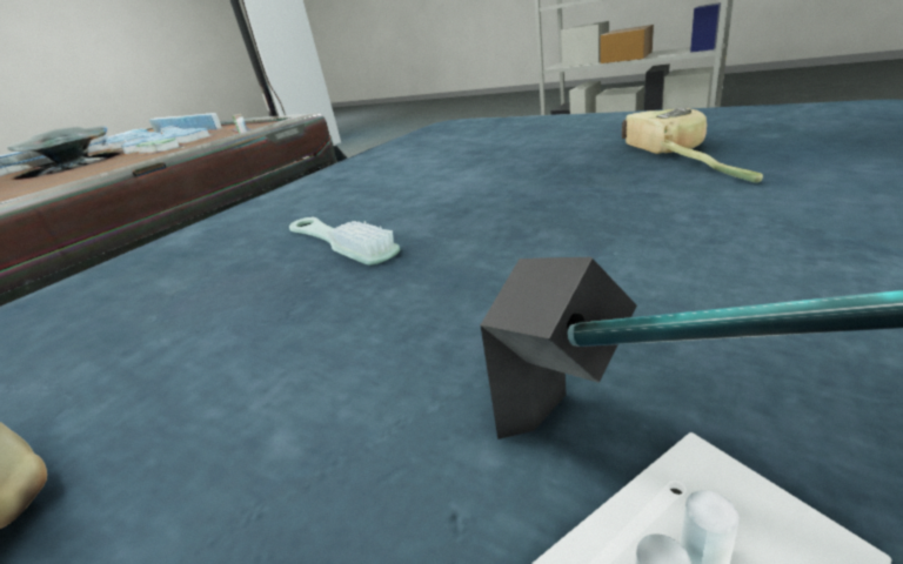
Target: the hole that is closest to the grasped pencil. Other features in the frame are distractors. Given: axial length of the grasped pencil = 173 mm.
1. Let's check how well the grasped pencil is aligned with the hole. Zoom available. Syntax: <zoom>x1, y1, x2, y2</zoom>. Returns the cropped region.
<zoom>510, 270, 660, 420</zoom>
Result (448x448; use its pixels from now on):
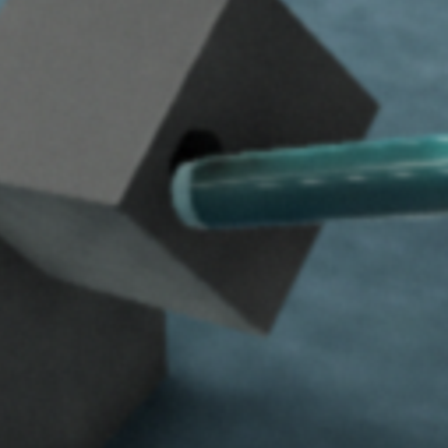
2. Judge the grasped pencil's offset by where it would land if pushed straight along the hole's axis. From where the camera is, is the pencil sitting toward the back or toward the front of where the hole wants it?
front
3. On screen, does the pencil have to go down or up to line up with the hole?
Up
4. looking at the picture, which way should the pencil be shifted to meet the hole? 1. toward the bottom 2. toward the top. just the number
2
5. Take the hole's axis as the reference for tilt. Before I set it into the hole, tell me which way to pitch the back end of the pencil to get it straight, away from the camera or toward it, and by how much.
Toward the camera by 9°
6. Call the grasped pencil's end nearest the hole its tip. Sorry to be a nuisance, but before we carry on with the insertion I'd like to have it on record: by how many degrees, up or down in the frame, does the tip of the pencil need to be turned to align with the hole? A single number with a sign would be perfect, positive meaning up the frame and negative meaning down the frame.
+12°
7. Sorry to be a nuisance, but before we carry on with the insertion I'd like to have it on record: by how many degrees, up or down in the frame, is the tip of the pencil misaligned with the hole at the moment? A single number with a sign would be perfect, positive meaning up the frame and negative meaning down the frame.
-12°
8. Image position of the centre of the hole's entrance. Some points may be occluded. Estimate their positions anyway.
[198, 166]
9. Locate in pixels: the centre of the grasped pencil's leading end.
[186, 195]
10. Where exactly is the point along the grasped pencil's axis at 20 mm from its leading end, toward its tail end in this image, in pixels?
[374, 180]
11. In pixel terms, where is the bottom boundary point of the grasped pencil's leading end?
[187, 227]
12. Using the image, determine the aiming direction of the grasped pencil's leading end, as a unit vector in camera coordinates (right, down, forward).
[-0.65, 0.15, 0.75]
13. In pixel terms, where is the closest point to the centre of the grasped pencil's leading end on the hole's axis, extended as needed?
[215, 168]
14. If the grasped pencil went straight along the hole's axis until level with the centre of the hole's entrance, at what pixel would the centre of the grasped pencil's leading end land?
[169, 192]
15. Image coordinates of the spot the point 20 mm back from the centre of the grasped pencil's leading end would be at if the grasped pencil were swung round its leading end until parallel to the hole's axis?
[352, 225]
